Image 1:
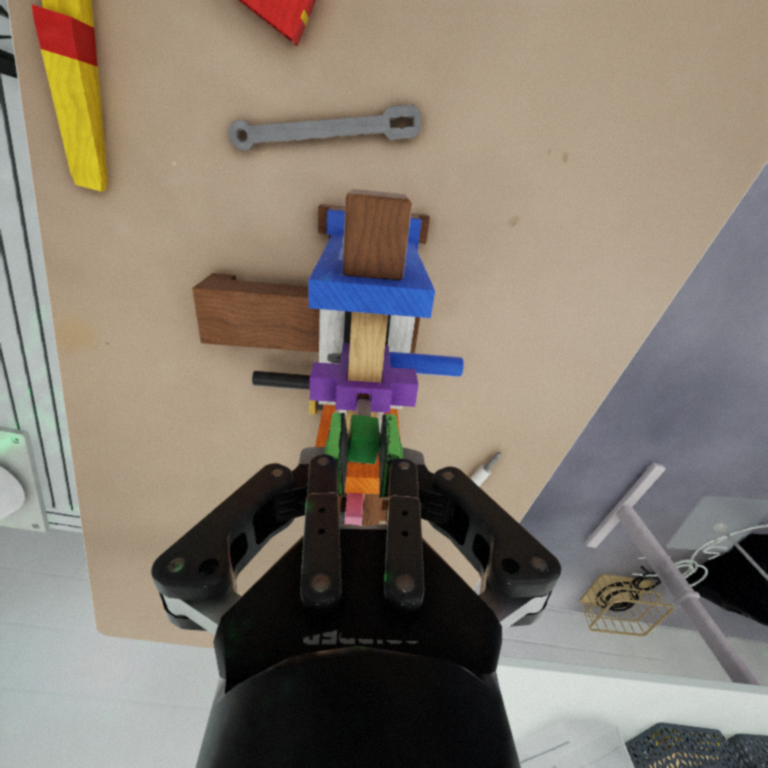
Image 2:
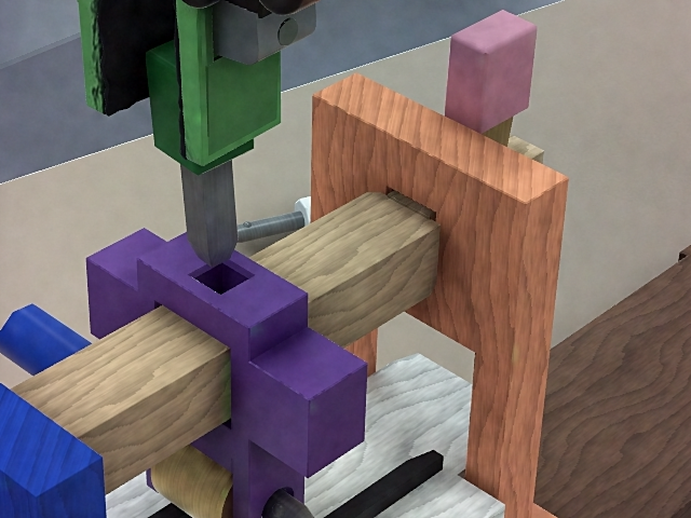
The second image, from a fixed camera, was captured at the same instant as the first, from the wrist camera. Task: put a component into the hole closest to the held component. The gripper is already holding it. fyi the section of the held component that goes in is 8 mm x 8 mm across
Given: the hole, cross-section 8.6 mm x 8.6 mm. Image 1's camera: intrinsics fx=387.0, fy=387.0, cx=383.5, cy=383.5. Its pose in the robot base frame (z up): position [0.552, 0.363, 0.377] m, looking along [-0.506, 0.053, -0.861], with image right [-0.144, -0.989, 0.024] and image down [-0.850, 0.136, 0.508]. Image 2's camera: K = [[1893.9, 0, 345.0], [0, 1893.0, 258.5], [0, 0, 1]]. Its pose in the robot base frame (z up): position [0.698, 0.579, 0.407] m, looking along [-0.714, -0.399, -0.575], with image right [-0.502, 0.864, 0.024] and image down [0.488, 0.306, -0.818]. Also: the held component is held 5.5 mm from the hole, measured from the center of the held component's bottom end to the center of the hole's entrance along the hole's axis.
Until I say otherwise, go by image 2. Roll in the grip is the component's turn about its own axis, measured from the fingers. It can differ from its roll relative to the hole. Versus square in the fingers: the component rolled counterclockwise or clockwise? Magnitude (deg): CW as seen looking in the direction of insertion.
7° clockwise
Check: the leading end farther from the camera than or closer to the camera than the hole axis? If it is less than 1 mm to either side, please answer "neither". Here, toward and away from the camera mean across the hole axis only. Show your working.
Image 2: leading end at (214, 258), hole at (221, 275)
Image 1: leading end at (363, 402), hole at (363, 400)
Let g be the gap along the axis, d the offset away from image 2's camera, and s the offset to the right in image 2
s ≈ -1.5 mm
In image 2 it looks 3.6 mm out along the axis: 0.81 g + 0.58 d = 3.6
In image 1 it looks -0.1 mm across the axis (right is positive): 0.72 d - 0.7 s = -0.1
Solving: g = 5.6 mm, d = -1.6 mm
=> closer
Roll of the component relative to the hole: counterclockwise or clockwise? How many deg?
6° clockwise
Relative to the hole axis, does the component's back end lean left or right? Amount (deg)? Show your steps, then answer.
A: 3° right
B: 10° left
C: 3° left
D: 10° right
Leading end at (214, 258)
20 mm back along its center line: (207, 182)
If it were straight, that would be at (212, 180)
The difference has a component of 5.1 px left
At about 4.78 px/mm, that's 5.1 / 4.78 = 1.1 mm
Its back end leans asin(1.1 / 20) = 3° that way, so its leading end points right
=> C
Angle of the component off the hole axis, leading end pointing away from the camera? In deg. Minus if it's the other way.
2
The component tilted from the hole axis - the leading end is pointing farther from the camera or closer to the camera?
farther
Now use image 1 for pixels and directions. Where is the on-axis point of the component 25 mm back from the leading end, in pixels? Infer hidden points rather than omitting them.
(363, 423)
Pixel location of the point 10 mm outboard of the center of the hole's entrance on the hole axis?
(363, 408)
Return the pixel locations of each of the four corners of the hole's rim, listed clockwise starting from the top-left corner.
(356, 393), (371, 394), (370, 406), (355, 405)
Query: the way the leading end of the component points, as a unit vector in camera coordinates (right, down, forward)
[-0.05, -0.46, 0.89]
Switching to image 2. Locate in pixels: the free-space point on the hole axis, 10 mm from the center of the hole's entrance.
(220, 237)
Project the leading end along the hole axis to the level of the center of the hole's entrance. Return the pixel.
(214, 279)
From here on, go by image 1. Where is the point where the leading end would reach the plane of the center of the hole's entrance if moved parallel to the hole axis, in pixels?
(363, 397)
